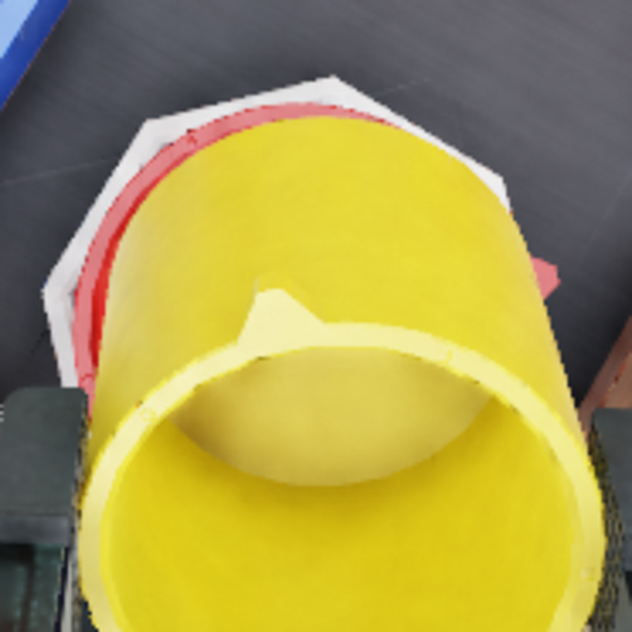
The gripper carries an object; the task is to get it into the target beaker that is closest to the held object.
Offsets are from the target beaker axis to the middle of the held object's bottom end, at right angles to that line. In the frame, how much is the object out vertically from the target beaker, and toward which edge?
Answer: 3 mm, toward the top edge
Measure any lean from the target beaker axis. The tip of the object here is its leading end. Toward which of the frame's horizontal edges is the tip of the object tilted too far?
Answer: Toward the top edge
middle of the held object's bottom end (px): (320, 309)
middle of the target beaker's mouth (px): (301, 331)
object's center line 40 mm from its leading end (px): (338, 534)
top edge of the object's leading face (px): (322, 115)
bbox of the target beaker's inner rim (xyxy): [96, 123, 509, 546]
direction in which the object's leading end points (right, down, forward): [0.03, -0.33, 0.94]
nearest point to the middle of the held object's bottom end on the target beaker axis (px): (307, 333)
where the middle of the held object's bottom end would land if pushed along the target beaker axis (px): (314, 310)
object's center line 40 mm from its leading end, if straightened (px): (340, 309)
